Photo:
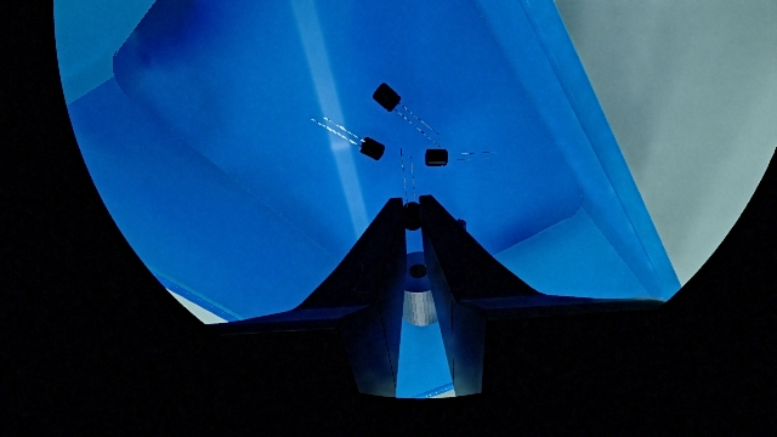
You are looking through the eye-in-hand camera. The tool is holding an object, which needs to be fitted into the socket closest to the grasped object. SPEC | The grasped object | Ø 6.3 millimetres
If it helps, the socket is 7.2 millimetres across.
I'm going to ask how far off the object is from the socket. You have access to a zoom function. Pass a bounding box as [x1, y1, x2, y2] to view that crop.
[300, 120, 520, 340]
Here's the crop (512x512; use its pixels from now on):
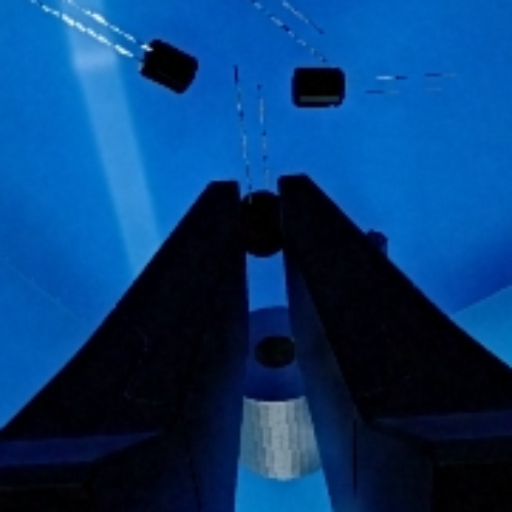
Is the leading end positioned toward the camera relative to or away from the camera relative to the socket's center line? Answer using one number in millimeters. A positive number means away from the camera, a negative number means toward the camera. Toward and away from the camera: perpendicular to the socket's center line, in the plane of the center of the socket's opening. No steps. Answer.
-2.2
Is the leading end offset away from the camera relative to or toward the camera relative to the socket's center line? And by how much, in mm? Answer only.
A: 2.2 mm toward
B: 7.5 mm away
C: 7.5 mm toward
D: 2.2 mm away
A
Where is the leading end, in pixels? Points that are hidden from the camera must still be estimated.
(264, 245)
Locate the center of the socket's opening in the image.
(275, 351)
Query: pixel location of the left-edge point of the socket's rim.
(253, 353)
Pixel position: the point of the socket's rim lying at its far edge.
(273, 335)
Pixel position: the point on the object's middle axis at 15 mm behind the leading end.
(256, 158)
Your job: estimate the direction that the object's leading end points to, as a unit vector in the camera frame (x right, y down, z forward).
[0.12, 0.79, 0.60]
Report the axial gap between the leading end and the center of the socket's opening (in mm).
25.3
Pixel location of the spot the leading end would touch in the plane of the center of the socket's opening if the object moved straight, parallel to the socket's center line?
(277, 361)
